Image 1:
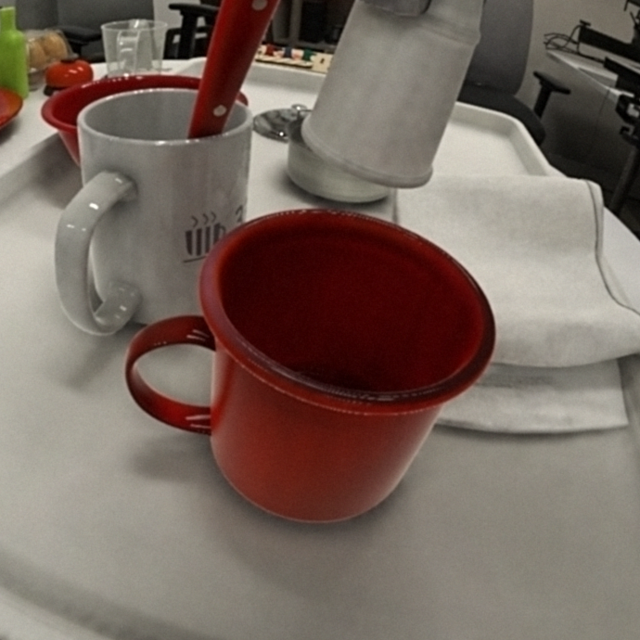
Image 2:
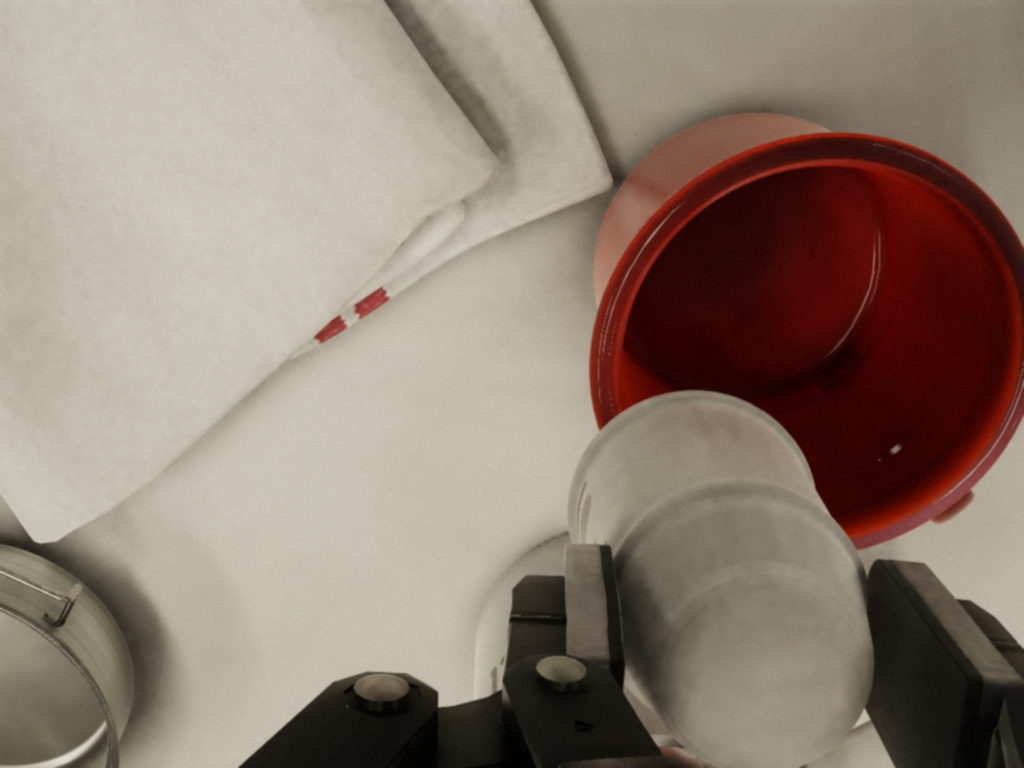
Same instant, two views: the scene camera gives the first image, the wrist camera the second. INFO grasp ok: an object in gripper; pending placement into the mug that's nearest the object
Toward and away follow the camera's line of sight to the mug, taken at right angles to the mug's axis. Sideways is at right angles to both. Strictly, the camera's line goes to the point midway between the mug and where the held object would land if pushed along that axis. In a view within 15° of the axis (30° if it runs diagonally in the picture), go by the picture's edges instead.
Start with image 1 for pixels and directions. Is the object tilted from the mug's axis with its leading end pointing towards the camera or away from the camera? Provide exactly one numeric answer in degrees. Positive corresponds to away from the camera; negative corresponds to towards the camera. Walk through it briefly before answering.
If it were straight, the object would be seen about 70° from end-on
It's seen about 68° from end-on
Its back end leans 70 - 68 = 2° towards the camera, so its leading end points away from the camera
Answer: 2

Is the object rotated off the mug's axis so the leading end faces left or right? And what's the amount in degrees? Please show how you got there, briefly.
Leading end at [367, 150]
30 mm back along its center line: [399, 67]
If it were straight, that would be at [383, 61]
The difference has a component of 16.5 px right
At about 3.27 px/mm, that's 16.5 / 3.27 = 5.0 mm
Its back end leans asin(5.0 / 30) = 10° that way, so its leading end points left
Answer: left, 10°

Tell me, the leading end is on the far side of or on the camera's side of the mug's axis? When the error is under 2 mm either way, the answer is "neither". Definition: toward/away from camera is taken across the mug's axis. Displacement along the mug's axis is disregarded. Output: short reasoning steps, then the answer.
Image 1: leading end at [367, 150], mug at [355, 283]
Image 2: leading end at [690, 510], mug at [813, 362]
Let g be the gap along the axis, d the offset away from image 1's camera, and s the offset to the right in image 1
s ≈ -5.4 mm
In image 1 it looks 43.3 mm out along the axis: 0.81 g + 0.58 d + 0.01 s = 43.3
In image 2 it looks -33.8 mm across the axis (right is positive): -0.96 d + 0.26 s = -33.8
Solving: g = 29.4 mm, d = 33.7 mm
Answer: far side
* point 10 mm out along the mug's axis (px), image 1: [361, 256]
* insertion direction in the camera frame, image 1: [-0.08, 0.81, 0.57]
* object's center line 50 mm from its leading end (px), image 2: [736, 614]
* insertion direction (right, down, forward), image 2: [-0.01, -0.35, 0.94]
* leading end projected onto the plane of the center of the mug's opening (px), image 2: [668, 446]
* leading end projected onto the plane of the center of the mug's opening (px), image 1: [351, 225]

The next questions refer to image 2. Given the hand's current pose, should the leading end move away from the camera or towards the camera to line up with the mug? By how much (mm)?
towards, 2.1 mm
